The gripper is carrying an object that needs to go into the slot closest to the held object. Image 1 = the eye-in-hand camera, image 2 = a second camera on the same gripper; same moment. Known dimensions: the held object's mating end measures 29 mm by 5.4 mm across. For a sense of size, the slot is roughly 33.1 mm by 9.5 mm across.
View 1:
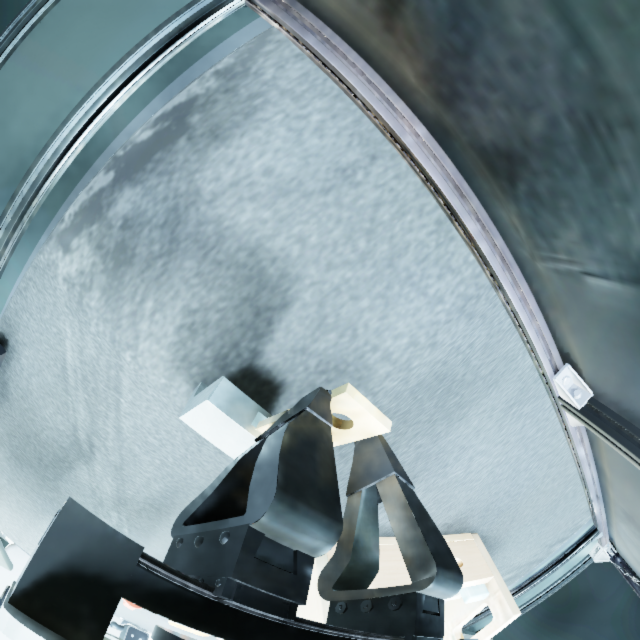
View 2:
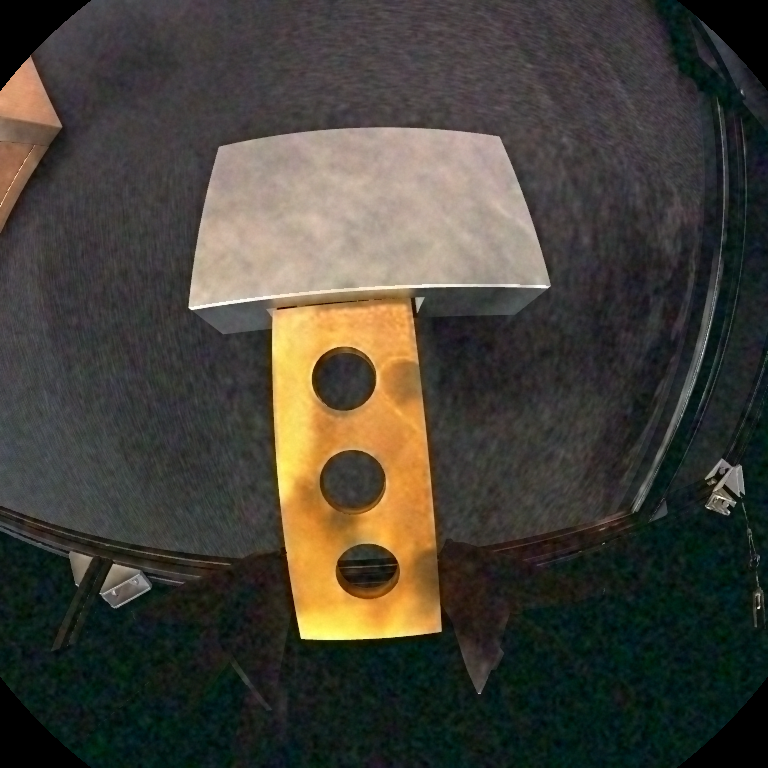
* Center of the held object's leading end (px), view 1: x=276, y=439
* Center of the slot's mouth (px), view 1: x=276, y=434
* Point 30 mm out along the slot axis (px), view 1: x=309, y=423
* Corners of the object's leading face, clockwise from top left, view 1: x=259, y=421, x=296, y=448, x=292, y=456, x=255, y=429
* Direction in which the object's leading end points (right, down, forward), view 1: [-0.65, 0.43, 0.63]
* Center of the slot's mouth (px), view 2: x=345, y=309
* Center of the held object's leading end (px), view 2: x=341, y=306
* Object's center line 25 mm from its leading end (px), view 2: x=349, y=427
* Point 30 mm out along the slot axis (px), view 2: x=356, y=450
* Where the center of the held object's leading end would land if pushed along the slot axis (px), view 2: x=341, y=305
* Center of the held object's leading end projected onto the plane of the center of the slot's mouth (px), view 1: x=275, y=439

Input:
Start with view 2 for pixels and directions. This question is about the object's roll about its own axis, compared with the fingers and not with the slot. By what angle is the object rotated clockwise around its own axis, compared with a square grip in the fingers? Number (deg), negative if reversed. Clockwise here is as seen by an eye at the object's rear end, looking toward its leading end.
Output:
-1

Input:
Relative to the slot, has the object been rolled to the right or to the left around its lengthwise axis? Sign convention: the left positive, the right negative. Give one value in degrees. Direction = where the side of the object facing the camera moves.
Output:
1

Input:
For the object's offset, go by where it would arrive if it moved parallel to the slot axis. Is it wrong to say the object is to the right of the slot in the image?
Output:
Yes

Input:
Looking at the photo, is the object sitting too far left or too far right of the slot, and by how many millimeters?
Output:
Too far left, 1 mm

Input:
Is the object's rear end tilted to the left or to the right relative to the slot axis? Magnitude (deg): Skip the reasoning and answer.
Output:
0°

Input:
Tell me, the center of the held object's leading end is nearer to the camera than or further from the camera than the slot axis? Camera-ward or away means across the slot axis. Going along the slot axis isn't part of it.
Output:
Nearer
